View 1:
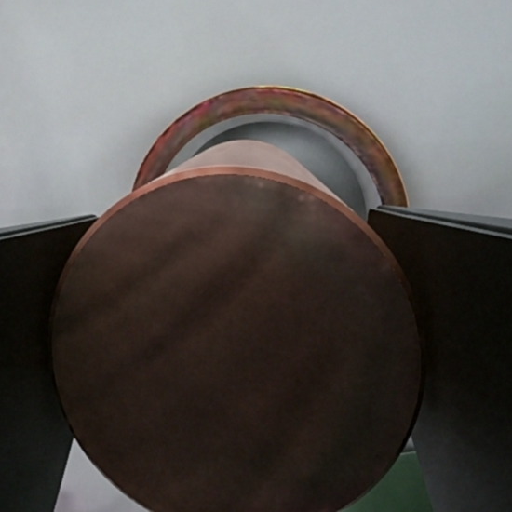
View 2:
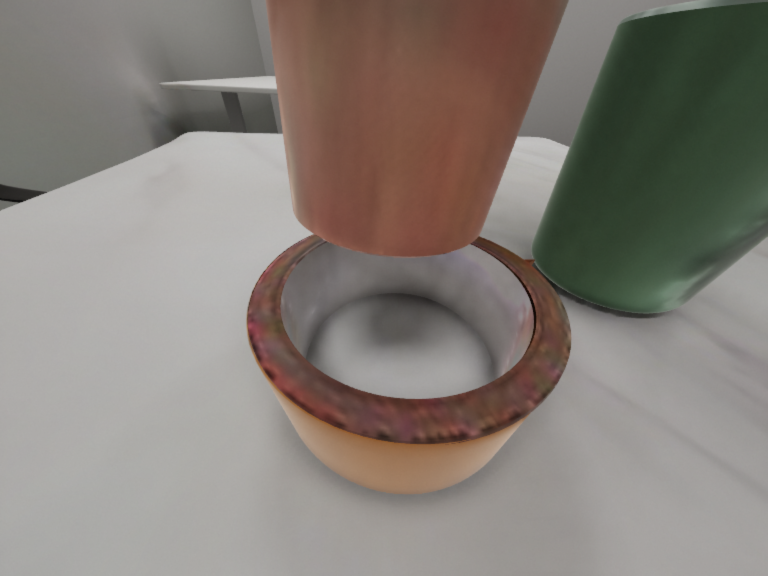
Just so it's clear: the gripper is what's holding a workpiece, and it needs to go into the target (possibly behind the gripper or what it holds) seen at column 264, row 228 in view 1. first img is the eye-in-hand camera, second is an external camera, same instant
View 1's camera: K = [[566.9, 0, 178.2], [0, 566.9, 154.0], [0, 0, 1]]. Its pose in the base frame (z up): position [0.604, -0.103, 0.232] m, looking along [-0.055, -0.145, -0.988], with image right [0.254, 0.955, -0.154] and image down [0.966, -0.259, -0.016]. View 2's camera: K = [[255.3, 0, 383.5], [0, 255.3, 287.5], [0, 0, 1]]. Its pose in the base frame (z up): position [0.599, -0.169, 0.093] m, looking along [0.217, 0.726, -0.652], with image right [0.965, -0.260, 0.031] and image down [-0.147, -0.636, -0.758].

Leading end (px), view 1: (244, 214)
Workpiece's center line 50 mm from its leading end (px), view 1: (237, 253)
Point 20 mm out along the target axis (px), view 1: (263, 236)
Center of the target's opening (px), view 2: (406, 284)
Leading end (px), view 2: (388, 209)
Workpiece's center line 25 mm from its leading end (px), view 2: (404, 71)
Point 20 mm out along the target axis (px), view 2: (413, 228)
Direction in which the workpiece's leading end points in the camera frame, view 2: [-0.10, 0.76, 0.64]
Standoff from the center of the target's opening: 27.6 mm
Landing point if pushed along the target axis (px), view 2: (385, 295)
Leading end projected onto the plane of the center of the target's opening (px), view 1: (247, 207)
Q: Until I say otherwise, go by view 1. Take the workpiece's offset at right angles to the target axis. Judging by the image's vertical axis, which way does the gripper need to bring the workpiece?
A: Down
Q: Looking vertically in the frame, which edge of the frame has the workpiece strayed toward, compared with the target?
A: The top edge
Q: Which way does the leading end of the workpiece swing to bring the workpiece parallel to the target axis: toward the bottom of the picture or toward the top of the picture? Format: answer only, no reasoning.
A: Down
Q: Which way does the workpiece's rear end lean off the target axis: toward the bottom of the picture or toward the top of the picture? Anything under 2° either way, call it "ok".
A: Down
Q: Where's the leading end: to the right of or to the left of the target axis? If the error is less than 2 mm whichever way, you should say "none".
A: Left
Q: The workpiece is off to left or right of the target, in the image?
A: Left
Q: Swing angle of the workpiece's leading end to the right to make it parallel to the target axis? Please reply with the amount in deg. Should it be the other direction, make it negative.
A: 1
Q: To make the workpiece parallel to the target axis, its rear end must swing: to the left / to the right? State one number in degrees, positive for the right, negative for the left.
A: -1
